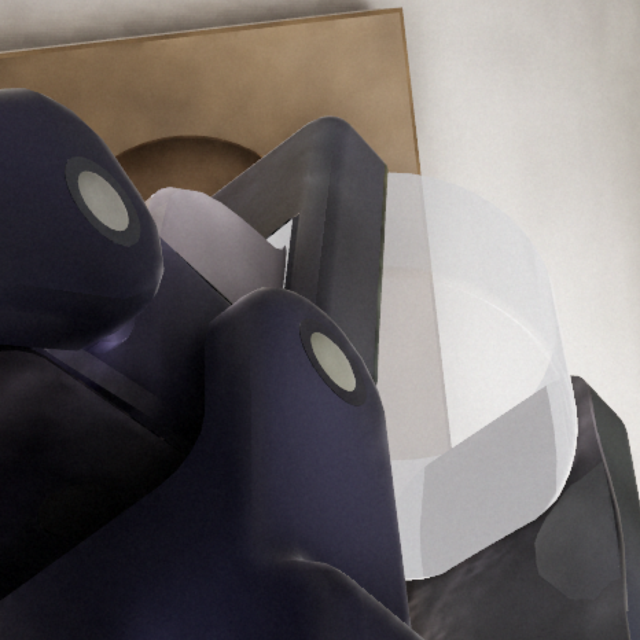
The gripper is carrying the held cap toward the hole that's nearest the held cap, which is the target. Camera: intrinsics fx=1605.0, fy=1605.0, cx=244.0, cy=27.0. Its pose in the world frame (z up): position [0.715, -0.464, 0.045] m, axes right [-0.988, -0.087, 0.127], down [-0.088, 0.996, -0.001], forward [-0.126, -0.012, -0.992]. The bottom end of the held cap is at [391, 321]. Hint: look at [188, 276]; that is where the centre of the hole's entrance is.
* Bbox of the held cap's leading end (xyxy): [229, 172, 557, 460]
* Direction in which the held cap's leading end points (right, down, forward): [0.09, -0.34, 0.94]
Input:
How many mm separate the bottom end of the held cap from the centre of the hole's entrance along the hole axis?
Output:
Unclear from nearly end-on: probably 20 to 39 mm. A look from the side would settle it.
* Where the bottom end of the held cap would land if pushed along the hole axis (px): [327, 268]
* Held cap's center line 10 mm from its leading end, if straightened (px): [417, 342]
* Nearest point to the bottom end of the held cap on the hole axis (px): [221, 332]
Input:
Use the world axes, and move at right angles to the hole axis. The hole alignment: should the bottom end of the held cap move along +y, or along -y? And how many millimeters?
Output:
2.0 mm +y
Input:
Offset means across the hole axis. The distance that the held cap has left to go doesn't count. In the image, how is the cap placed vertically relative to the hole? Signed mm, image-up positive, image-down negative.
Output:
+0.6 mm
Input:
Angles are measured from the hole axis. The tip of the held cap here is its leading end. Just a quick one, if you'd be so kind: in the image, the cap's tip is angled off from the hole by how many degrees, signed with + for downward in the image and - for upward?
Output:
-20°
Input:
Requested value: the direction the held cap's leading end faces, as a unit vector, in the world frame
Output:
[-0.18, -0.36, -0.92]
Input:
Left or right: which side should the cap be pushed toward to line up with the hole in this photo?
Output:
left
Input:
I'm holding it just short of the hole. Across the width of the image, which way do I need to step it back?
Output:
To the left.
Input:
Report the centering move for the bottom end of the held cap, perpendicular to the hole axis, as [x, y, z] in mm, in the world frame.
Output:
[15.4, 2.0, 0.0]
